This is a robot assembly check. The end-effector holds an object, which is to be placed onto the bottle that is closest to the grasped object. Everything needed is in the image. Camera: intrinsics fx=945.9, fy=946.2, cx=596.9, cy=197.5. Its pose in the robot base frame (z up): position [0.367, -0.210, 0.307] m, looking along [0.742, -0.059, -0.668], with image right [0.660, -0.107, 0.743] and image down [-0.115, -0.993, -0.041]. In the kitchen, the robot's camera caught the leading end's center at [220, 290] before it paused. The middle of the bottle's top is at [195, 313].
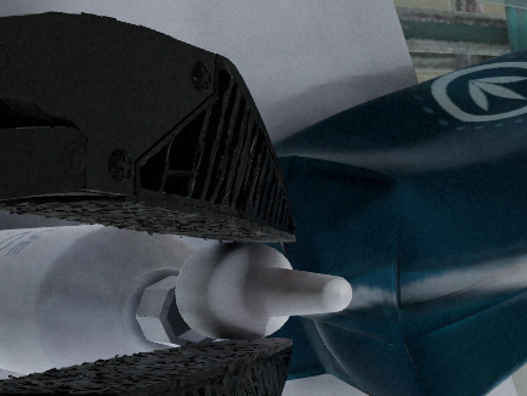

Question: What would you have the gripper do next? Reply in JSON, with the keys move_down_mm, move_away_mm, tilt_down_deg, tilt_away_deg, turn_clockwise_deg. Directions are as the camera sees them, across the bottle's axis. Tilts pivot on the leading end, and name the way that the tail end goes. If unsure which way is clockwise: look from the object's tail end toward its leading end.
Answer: {"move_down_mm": 5.0, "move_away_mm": -2.8, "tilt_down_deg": 1, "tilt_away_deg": -1, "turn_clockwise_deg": 0}

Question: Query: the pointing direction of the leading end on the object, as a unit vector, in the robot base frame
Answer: [-0.02, -0.01, -1.00]

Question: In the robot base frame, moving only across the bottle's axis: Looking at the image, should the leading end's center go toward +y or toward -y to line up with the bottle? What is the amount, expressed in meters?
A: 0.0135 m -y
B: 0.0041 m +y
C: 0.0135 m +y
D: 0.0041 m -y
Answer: D

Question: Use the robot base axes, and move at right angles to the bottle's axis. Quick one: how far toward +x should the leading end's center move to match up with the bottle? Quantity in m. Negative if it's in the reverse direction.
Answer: -0.0040

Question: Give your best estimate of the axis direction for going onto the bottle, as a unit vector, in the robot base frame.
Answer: [0.00, 0.00, -1.00]

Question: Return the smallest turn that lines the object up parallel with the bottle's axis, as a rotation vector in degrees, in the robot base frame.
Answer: [0, -1, 0]

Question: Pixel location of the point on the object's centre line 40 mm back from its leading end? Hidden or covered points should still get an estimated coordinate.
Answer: [332, 293]

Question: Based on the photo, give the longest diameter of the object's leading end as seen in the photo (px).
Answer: 97 px

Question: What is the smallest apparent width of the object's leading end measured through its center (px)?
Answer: 90 px

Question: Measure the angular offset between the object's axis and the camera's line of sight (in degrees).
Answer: 27°

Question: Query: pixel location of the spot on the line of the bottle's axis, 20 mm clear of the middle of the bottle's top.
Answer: [244, 317]

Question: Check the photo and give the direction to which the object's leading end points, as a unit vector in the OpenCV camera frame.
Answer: [-0.75, 0.05, 0.66]

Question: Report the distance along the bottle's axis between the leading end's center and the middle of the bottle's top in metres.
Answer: 0.0036 m

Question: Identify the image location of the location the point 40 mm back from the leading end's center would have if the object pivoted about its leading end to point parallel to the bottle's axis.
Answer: [329, 295]

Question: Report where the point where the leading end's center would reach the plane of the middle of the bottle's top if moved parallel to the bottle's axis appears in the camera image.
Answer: [212, 289]
